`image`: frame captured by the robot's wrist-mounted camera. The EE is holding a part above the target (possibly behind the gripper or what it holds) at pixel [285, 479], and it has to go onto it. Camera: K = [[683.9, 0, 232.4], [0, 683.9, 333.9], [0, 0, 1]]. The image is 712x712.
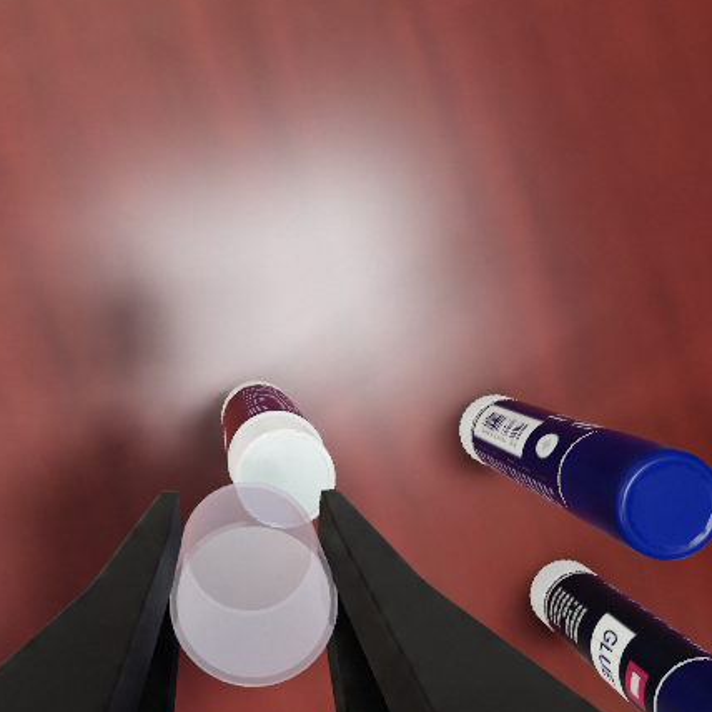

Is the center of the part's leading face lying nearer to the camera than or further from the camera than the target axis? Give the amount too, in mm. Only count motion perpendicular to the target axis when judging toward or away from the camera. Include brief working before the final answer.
Leading end at (249, 548), target at (285, 479)
Gap along the axis ≈ 26.0 mm
Pushed straight on, it lands at (242, 507)
Its miss has a component of 14.4 px further from the camera
Scale that way ≈ 4.43 px/mm
Offset = 14.4 / 4.43 = 3.3 mm
So: 3.3 mm further
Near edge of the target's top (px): (271, 431)
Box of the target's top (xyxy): [235, 429, 335, 528]
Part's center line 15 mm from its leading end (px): (251, 580)
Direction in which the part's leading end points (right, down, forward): [0.00, -0.03, 1.00]
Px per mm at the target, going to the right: 4.5
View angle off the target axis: 16 deg
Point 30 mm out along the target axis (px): (304, 521)
